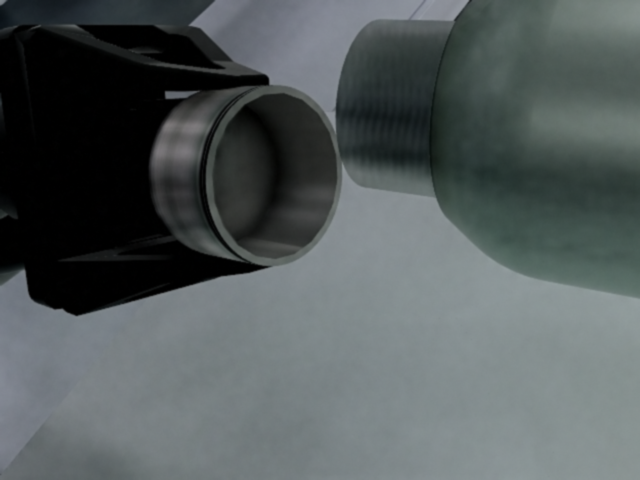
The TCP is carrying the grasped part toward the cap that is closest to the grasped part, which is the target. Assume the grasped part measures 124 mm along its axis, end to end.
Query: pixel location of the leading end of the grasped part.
(377, 105)
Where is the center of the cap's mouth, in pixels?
(279, 176)
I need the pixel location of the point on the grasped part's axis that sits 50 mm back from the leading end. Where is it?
(578, 122)
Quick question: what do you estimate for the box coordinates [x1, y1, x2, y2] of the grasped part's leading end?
[335, 19, 412, 187]
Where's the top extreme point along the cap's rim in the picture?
(281, 92)
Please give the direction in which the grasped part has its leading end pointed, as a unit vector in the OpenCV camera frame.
[-0.85, -0.16, 0.49]
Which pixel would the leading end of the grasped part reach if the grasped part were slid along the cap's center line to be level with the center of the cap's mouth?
(289, 106)
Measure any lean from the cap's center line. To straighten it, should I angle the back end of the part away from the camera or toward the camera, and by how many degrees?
Toward the camera, 15 degrees
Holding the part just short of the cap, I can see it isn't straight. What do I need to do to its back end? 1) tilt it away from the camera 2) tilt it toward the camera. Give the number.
2
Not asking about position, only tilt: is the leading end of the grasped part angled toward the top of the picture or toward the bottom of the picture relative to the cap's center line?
up
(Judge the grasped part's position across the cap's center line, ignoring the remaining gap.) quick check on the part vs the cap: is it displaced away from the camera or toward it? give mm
away from the camera, 3.2 mm
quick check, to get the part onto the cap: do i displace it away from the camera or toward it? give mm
toward the camera, 3.2 mm
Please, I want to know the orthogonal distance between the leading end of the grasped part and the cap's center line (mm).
20.1 mm
